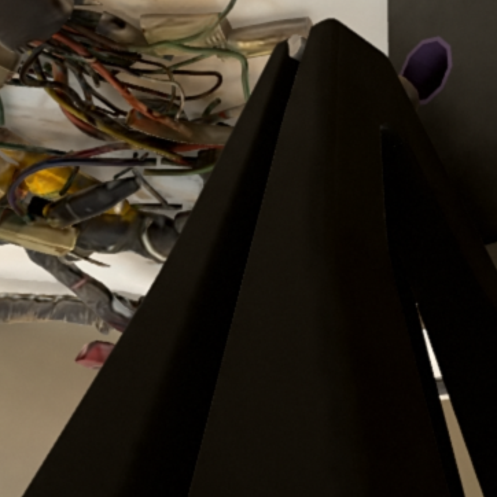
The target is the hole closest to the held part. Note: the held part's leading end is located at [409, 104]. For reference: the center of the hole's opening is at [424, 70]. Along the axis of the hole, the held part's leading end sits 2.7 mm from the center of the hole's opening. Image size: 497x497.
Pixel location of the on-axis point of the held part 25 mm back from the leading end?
[298, 50]

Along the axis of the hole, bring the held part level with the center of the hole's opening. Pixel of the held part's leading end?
[422, 110]

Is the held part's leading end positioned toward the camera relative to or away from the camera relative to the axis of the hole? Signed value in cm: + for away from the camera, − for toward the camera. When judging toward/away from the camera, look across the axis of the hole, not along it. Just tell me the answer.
-0.37

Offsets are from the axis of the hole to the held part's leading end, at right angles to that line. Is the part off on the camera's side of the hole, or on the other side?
the camera's side

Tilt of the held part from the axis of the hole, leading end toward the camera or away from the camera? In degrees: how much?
Away, 12 deg

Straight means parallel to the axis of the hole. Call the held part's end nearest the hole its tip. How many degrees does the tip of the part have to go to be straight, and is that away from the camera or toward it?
12°, toward the camera
